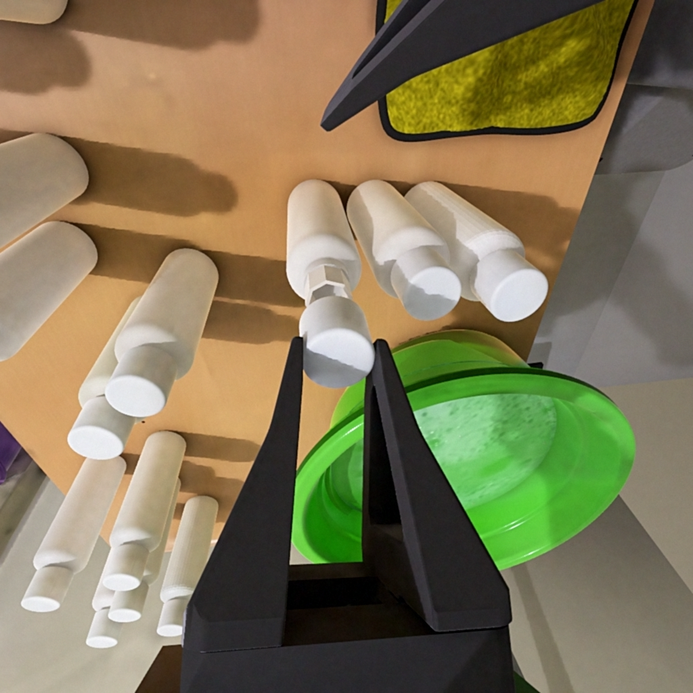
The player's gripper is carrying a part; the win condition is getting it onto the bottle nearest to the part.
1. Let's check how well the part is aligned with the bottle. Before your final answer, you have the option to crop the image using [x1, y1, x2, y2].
[270, 260, 430, 420]
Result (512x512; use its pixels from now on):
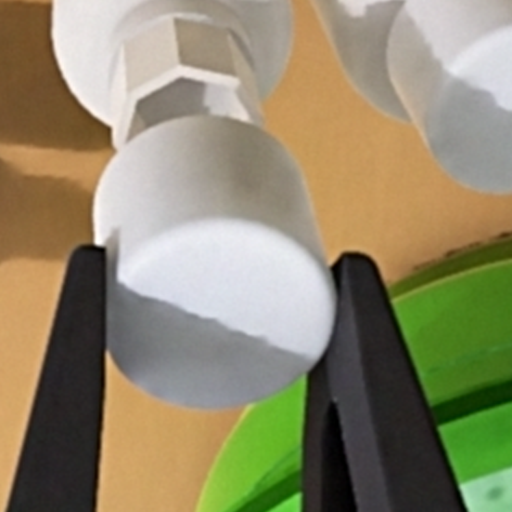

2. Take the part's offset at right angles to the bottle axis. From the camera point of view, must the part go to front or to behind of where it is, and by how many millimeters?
To behind, 1.7 mm

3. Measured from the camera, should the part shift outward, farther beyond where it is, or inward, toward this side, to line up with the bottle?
Outward

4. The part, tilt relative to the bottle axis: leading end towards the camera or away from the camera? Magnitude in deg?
Away, 2°

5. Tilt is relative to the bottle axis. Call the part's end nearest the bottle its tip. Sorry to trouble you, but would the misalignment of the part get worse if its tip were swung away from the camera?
Yes

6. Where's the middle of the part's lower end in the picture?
x=201, y=207

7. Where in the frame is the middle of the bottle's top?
x=190, y=134

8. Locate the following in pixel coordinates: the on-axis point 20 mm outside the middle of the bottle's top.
x=203, y=220

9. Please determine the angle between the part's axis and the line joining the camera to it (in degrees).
32°

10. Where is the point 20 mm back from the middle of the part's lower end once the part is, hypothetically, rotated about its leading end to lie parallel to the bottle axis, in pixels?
x=218, y=314

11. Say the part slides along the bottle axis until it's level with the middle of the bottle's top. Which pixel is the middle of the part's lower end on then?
x=188, y=123
